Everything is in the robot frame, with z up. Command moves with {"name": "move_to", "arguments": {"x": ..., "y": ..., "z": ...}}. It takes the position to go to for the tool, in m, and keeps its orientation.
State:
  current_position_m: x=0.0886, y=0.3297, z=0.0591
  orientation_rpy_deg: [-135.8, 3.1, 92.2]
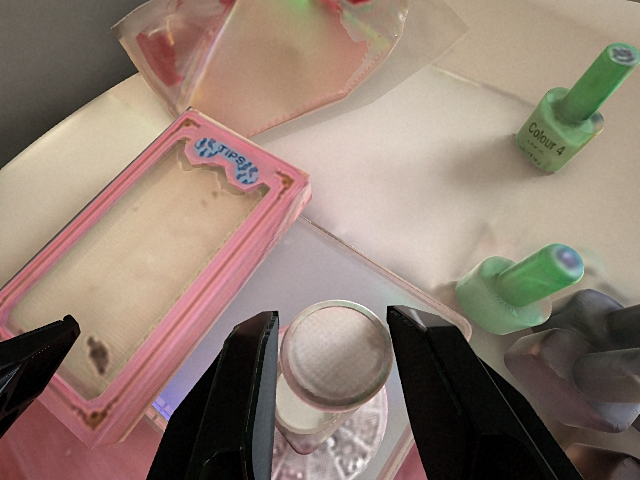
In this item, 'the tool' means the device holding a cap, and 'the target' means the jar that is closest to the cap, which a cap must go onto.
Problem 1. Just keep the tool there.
{"name": "move_to", "arguments": {"x": 0.0886, "y": 0.3297, "z": 0.0591}}
